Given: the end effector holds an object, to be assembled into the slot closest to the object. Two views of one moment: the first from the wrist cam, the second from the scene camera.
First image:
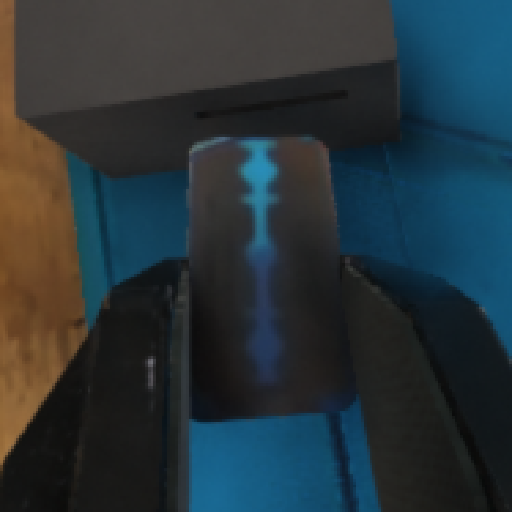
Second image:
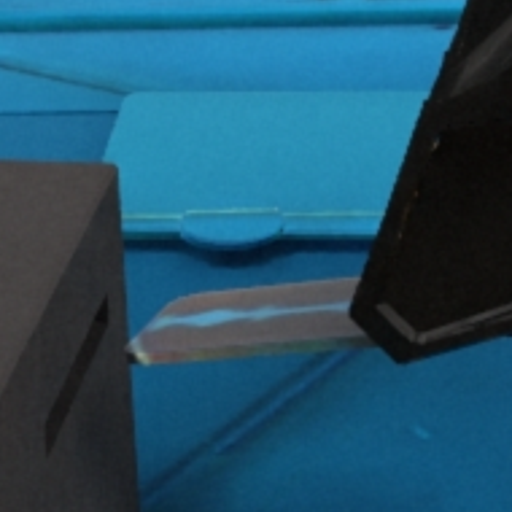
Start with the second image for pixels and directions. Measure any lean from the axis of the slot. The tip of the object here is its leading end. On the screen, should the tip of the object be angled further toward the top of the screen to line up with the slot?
Yes

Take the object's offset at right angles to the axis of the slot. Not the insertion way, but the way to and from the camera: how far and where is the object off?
4 mm too close to the camera

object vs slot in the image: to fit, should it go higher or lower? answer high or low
low

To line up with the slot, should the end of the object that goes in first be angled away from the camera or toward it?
toward

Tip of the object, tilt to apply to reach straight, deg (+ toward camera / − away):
6°

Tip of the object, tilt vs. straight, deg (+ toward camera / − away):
-6°
